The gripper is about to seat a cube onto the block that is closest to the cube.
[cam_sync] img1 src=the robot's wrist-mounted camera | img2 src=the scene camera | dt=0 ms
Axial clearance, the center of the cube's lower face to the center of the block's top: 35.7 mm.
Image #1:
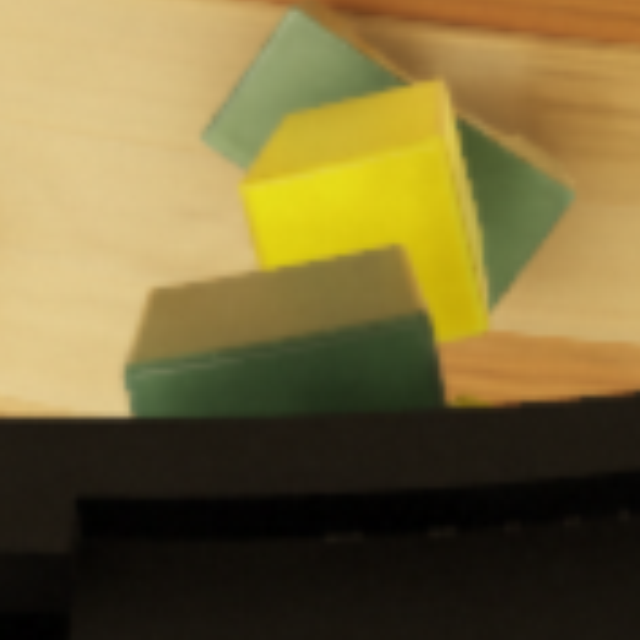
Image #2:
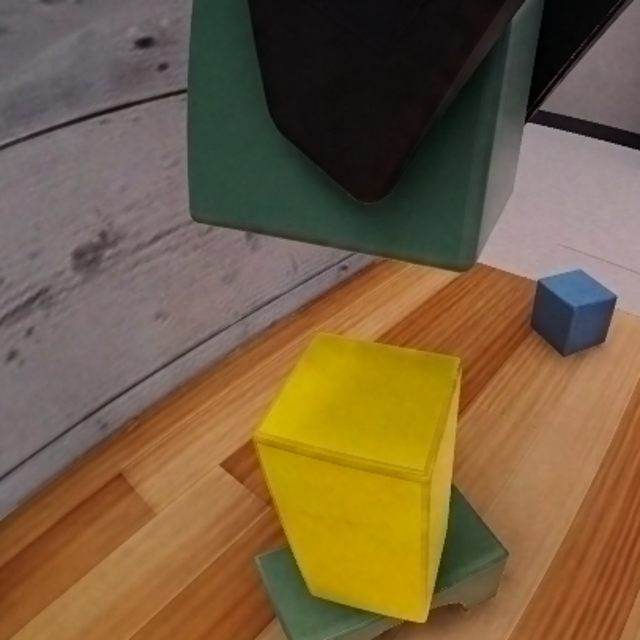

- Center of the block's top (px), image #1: (363, 259)
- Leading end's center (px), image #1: (299, 384)
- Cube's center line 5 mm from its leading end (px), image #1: (299, 398)
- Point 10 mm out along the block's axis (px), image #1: (359, 279)
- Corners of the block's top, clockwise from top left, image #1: (235, 182), (443, 135), (490, 333), (284, 376)
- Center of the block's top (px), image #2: (363, 393)
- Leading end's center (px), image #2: (370, 206)
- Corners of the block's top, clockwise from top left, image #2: (317, 328), (463, 355), (429, 479), (247, 435)
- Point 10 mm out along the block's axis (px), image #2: (360, 345)
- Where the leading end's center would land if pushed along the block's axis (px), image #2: (377, 425)
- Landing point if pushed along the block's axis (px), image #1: (325, 299)

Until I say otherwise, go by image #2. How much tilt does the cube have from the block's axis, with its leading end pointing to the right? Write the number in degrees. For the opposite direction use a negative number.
-4

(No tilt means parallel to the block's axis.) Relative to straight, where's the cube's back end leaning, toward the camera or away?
It's leaning away from the camera.

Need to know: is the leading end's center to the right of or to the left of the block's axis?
Right

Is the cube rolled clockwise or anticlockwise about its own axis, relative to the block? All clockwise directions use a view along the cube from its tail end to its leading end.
Clockwise

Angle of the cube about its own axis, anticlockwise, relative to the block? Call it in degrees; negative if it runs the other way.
-3

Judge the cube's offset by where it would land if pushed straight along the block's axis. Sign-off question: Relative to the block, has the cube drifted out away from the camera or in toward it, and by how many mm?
In toward the camera, 7.4 mm

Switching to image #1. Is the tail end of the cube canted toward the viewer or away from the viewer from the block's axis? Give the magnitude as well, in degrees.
Toward, 2°

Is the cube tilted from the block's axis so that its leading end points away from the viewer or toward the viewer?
Away

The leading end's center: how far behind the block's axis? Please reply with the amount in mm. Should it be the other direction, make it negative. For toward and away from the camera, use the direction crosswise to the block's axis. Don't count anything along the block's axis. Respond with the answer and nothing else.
+6.8

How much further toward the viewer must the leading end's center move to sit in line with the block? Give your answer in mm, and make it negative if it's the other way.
+6.8
